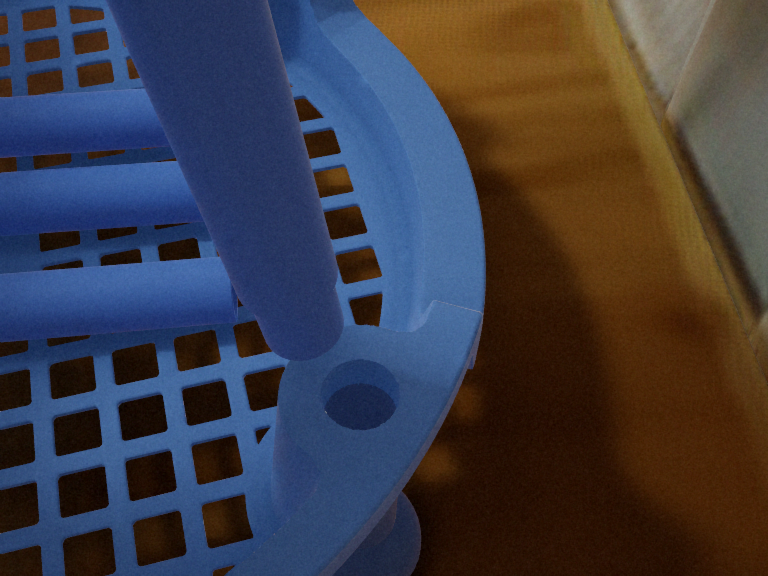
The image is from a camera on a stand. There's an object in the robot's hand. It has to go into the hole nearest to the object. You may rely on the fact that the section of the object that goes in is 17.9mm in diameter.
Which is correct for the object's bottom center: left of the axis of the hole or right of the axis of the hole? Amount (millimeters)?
Left, 12.1 mm
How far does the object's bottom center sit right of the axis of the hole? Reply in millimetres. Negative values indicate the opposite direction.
-12.1
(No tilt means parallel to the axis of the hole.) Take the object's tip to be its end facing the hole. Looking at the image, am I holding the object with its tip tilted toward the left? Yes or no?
No
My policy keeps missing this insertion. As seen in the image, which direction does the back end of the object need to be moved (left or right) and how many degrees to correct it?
Right, 8 degrees
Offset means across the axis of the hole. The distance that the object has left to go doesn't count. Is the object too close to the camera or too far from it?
Too far
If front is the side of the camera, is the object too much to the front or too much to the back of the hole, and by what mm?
Too much to the back, 5.8 mm.
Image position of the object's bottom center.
(304, 327)
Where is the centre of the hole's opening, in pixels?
(360, 393)
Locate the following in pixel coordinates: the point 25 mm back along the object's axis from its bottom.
(281, 262)
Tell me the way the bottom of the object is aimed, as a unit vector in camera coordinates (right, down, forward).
[0.11, 0.55, 0.83]
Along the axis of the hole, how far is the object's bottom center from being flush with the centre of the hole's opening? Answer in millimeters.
21.5 mm
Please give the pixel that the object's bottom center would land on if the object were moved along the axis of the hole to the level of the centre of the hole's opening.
(308, 375)
